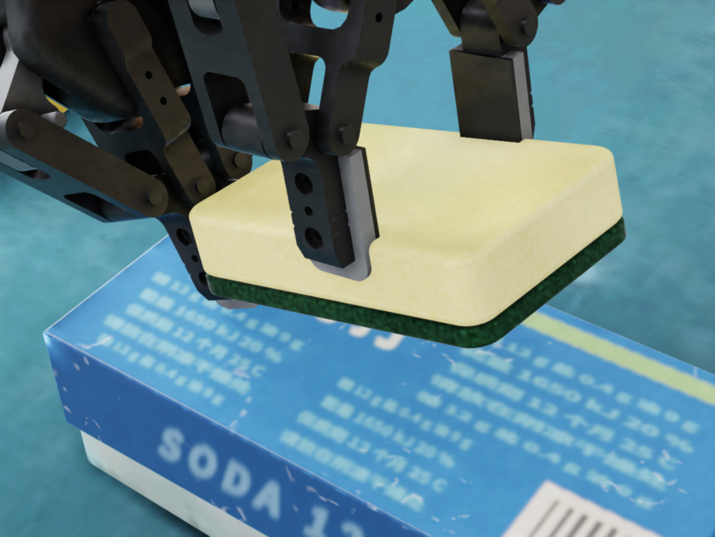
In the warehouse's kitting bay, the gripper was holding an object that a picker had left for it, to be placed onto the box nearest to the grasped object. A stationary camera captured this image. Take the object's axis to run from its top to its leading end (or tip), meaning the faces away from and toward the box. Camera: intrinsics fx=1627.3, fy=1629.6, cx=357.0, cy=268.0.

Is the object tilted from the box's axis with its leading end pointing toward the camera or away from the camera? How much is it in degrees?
toward, 14.3 degrees
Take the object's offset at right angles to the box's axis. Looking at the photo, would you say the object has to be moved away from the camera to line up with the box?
No
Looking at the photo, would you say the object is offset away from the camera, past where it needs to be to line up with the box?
Yes
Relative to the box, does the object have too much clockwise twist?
Yes.
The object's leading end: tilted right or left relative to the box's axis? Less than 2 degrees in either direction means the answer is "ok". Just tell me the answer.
right
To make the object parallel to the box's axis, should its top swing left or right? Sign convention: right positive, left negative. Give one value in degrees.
8.2
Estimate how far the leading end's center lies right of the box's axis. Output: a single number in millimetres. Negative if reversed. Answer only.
4.4
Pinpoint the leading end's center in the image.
(412, 263)
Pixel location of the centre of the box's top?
(404, 371)
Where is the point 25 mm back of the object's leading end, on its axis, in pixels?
(394, 186)
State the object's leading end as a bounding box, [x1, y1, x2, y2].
[199, 193, 637, 354]
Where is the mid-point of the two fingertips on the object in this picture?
(426, 211)
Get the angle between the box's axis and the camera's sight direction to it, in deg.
47.3 degrees
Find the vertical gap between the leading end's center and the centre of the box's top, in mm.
38.3 mm
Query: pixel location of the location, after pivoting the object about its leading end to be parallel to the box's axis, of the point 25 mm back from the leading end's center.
(407, 195)
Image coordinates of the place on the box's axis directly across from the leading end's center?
(397, 274)
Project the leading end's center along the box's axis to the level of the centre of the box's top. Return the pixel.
(418, 359)
